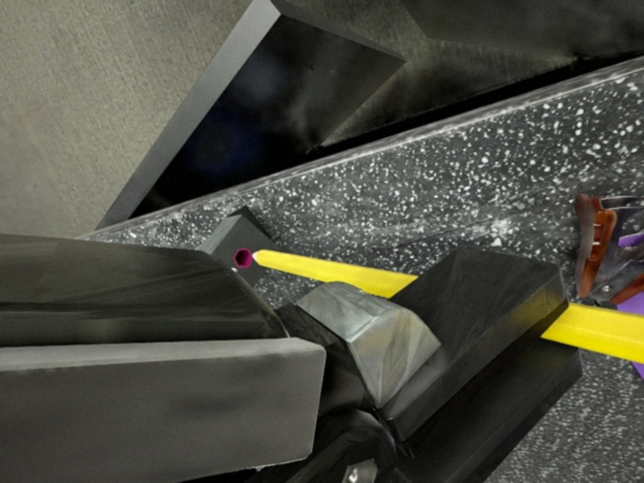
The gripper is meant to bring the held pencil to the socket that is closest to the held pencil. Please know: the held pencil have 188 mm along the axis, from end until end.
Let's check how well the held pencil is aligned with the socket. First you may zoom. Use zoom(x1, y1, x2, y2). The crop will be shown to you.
zoom(180, 190, 300, 310)
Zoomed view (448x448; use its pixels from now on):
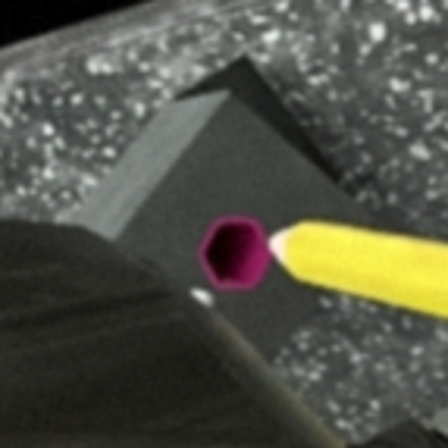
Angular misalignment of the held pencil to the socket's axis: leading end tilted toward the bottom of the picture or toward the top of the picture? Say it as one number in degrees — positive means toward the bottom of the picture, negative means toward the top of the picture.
-4
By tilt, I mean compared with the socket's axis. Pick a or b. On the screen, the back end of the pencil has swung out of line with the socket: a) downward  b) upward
a
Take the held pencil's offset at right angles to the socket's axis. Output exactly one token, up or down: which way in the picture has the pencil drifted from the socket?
up
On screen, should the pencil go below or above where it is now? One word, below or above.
below
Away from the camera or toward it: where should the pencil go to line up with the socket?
Away from it
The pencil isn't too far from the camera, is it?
No, it isn't.
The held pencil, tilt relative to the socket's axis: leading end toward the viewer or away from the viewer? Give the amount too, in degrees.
2 degrees toward
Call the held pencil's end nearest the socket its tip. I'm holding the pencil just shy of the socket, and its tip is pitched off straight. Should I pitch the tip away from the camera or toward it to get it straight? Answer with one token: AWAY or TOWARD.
AWAY
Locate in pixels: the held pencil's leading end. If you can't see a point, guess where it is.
[265, 240]
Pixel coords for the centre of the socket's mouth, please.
[236, 253]
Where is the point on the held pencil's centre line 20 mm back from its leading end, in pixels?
[342, 257]
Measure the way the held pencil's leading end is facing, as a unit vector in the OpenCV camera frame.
[-0.58, -0.06, 0.81]
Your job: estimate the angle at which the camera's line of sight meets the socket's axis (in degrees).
21
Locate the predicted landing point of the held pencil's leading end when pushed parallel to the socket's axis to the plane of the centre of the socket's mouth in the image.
[189, 237]
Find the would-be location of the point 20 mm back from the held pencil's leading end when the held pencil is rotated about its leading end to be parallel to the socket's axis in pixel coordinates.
[336, 243]
